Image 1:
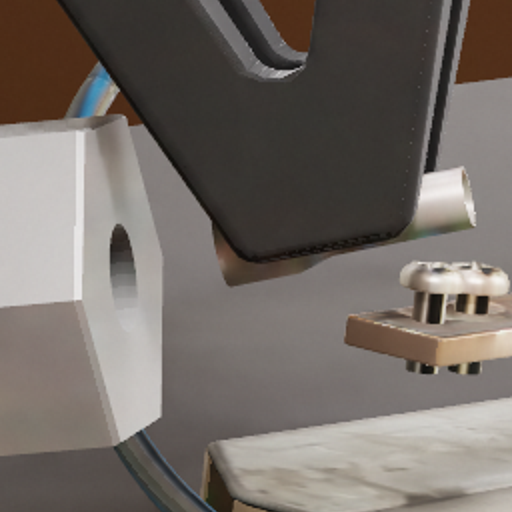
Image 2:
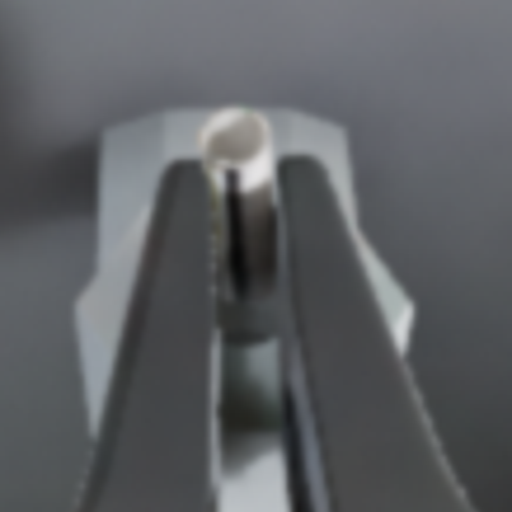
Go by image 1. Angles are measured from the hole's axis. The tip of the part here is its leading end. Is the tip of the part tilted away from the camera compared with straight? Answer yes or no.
no
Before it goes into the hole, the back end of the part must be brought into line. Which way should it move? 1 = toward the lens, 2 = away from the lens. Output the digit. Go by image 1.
1
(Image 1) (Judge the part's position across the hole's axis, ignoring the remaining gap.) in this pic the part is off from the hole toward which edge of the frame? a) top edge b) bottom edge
a
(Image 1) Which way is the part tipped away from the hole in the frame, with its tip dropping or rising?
dropping
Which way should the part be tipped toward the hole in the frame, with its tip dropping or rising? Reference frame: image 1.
rising
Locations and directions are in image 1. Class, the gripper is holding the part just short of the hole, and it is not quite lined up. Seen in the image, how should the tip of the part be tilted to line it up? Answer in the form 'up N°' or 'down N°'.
up 5.9°
